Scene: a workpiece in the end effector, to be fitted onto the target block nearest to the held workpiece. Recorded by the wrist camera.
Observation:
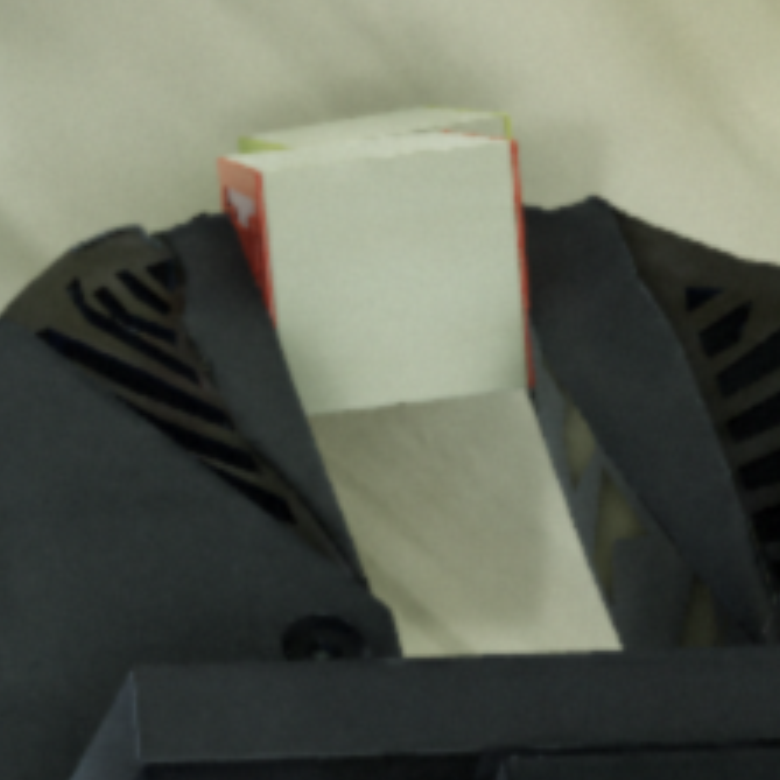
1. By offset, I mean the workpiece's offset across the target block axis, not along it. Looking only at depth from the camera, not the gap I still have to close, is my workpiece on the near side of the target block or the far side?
It's on the near side.

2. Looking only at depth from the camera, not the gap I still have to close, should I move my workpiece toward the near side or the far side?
Toward the far side.

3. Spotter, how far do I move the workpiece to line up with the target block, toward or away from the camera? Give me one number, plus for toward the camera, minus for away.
-10 mm

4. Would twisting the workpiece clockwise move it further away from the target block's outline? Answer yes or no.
Yes

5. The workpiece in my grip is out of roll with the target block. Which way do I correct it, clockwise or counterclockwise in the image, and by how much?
Counterclockwise, by 2°.

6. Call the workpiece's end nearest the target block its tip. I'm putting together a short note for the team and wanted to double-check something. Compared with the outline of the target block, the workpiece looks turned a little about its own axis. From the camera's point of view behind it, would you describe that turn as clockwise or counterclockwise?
Clockwise

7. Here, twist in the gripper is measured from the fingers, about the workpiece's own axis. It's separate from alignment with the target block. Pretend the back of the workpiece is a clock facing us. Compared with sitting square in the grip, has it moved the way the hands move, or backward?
It has moved backward, 6°.

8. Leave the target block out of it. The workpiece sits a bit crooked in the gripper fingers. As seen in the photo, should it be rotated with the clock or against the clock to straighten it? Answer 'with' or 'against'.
with

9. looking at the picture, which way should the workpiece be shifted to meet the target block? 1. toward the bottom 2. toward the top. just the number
2

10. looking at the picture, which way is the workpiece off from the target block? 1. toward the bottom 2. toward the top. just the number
1

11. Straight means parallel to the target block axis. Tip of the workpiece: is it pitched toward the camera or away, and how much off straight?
Away, 6°

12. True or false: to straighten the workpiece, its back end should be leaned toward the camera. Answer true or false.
false

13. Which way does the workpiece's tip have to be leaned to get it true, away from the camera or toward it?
Toward
